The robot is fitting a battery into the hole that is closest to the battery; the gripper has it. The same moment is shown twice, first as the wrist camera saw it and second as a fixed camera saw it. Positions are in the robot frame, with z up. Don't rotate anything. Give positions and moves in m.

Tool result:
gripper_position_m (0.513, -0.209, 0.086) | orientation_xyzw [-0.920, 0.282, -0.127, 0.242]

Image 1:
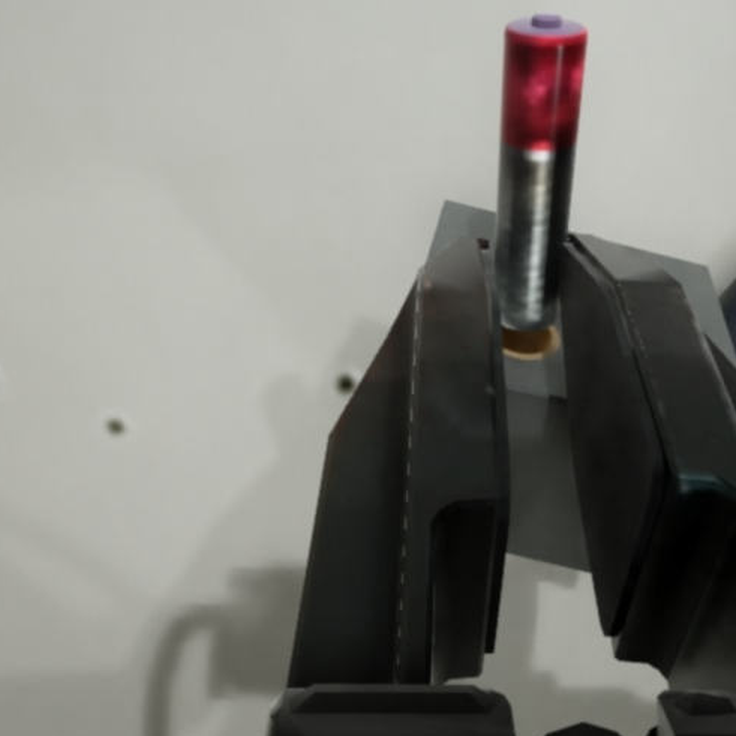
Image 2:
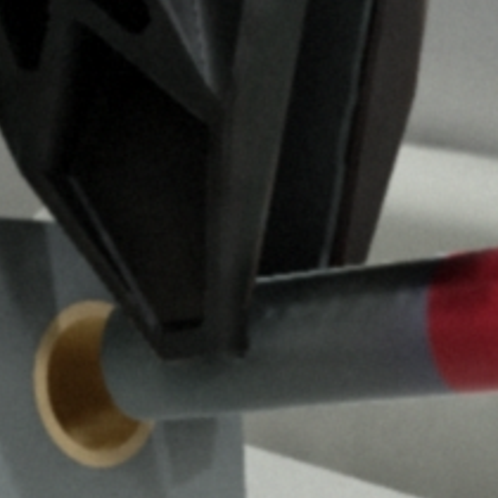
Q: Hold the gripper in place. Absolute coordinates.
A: (0.513, -0.209, 0.086)
